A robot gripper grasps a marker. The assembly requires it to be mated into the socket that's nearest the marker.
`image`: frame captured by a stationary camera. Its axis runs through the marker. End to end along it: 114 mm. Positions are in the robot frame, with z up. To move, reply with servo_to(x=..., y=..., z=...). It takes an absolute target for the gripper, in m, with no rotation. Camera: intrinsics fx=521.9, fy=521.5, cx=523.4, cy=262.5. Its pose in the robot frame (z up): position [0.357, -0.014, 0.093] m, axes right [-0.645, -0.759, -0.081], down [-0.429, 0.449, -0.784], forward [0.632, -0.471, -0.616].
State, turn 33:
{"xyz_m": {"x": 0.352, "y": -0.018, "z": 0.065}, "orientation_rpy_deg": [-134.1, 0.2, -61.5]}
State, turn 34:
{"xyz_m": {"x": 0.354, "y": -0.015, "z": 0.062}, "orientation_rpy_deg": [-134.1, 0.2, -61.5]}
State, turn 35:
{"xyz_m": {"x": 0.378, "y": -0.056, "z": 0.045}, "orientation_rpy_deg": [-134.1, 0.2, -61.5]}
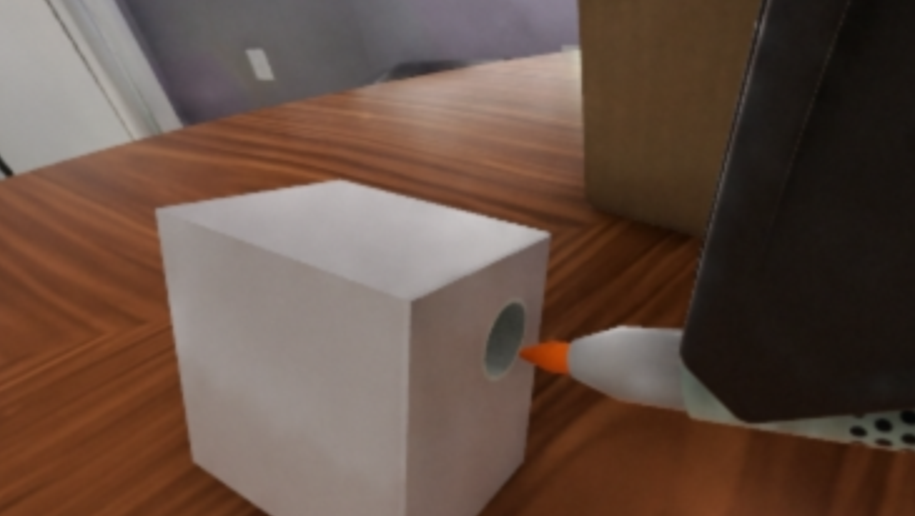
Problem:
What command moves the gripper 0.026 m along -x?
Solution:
servo_to(x=0.352, y=-0.056, z=0.045)

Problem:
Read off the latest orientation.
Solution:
[-134.1, 0.2, -61.5]

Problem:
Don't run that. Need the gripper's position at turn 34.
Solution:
{"x": 0.354, "y": -0.015, "z": 0.062}

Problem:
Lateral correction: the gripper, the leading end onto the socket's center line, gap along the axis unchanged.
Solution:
servo_to(x=0.378, y=-0.057, z=0.046)
